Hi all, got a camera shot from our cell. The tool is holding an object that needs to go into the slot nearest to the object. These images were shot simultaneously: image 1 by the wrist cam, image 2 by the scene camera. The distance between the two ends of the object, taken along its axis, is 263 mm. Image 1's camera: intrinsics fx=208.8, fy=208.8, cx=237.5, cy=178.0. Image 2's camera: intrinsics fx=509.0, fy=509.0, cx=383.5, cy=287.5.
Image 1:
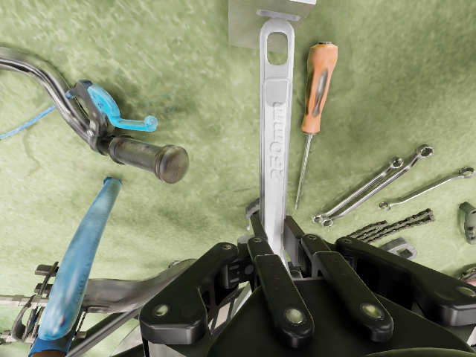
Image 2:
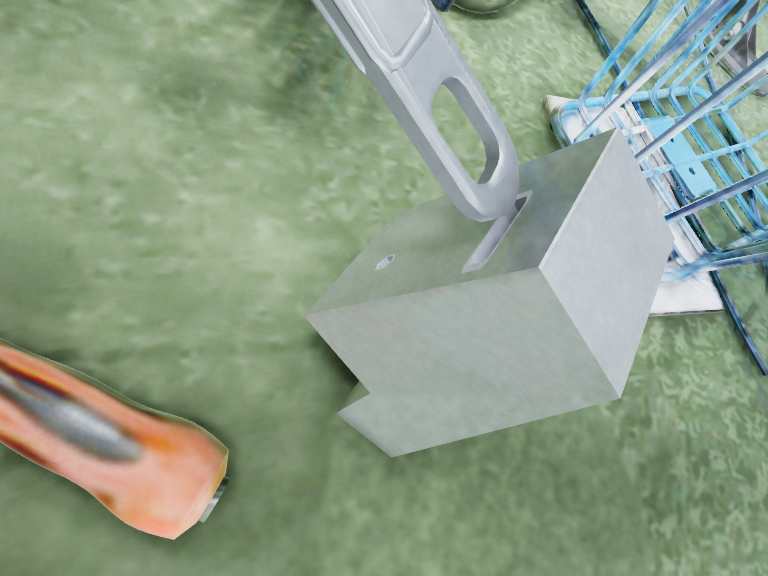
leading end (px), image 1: [277, 18]
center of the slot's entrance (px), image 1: [278, 15]
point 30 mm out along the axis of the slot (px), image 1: [271, 61]
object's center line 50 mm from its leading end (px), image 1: [275, 94]
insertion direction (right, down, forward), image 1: [0.12, -0.97, -0.21]
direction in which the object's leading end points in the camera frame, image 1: [0.00, -0.99, -0.14]
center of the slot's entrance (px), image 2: [498, 229]
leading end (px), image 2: [507, 206]
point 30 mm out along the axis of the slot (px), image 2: [427, 117]
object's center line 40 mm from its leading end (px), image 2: [406, 45]
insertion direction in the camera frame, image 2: [0.58, 0.75, 0.34]
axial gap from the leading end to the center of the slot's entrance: 0.0042 m
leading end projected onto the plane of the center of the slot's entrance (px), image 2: [516, 221]
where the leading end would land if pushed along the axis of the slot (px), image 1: [278, 11]

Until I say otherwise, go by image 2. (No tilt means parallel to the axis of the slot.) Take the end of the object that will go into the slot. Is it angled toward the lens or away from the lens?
Away from the lens

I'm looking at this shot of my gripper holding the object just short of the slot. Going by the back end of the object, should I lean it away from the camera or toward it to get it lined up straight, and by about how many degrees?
Away from the camera, 8°

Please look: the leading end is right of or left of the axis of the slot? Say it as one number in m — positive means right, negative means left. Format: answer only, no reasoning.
0.0043

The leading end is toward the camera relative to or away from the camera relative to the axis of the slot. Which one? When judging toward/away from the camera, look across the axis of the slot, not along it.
toward

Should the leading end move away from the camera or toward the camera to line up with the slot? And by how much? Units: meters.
away, 0.0019 m
